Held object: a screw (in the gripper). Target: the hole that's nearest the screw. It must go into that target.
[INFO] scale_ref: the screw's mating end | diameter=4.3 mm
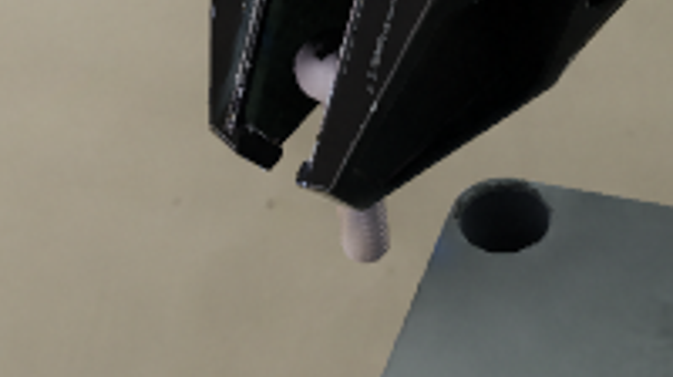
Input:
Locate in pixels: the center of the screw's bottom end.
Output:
[367, 250]
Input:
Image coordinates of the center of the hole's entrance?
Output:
[504, 217]
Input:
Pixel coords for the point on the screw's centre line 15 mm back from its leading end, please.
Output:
[349, 126]
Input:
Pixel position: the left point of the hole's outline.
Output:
[458, 222]
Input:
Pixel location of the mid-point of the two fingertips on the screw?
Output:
[281, 179]
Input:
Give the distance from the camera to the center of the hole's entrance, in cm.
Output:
18.8 cm
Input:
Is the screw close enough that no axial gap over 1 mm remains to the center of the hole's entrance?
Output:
Yes
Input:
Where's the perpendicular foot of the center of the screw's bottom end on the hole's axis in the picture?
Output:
[504, 213]
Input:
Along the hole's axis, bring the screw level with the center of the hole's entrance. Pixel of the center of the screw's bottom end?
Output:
[367, 254]
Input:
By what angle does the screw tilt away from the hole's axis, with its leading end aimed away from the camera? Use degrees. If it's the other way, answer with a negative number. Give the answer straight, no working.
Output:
-1.0
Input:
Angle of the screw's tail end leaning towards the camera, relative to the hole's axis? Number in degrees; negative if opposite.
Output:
-1.0
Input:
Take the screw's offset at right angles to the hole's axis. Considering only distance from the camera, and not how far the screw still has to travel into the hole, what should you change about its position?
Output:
Move it farther from the camera
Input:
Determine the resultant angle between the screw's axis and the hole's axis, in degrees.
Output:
1.0
